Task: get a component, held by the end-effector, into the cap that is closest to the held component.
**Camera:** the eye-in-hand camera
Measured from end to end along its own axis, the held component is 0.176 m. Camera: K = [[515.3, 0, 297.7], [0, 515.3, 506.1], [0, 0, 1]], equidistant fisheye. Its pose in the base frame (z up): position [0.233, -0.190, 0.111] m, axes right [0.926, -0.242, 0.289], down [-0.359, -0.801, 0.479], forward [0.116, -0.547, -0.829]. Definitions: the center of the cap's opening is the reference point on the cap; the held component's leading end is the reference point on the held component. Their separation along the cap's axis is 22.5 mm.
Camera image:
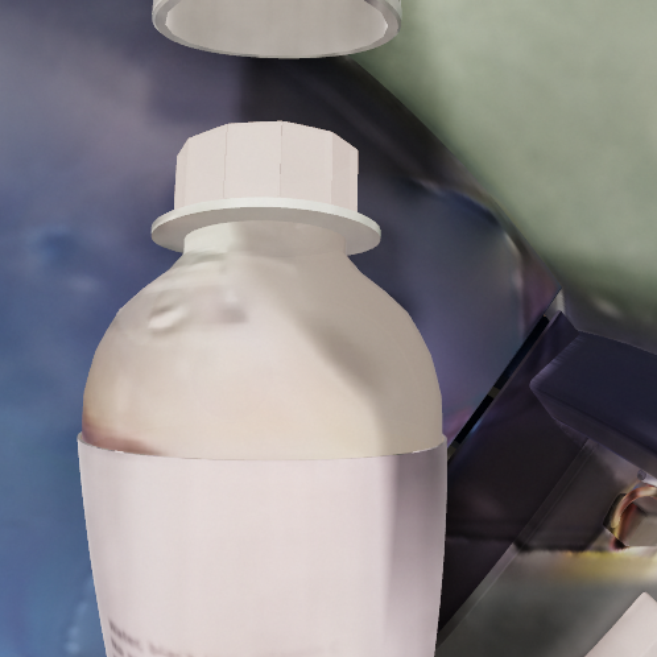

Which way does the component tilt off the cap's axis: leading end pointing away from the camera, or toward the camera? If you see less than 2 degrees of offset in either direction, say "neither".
away
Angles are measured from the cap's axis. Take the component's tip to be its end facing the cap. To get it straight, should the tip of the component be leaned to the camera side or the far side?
Lean it 15° to the camera side.
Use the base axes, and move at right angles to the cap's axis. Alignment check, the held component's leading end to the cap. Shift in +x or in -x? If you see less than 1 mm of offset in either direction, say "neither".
-x
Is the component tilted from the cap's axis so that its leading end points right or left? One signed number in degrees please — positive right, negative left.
0
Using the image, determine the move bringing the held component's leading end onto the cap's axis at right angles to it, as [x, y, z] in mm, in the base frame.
[-3.0, 0.5, 13.9]
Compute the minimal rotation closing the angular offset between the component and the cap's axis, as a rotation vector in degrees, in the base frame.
[14, -4, 3]
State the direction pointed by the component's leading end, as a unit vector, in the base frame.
[0.33, 0.92, -0.22]
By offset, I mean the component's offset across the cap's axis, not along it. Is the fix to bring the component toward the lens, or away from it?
Toward the lens, 14 mm.
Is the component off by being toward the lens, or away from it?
Away from the lens, 14 mm.
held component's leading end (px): (268, 158)
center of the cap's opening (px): (276, 24)
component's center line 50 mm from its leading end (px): (262, 421)
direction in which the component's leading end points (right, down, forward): [0.02, -0.96, -0.28]
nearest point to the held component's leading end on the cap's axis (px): (271, 147)
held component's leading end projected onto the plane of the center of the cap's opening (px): (273, 50)
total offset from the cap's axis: 14 mm
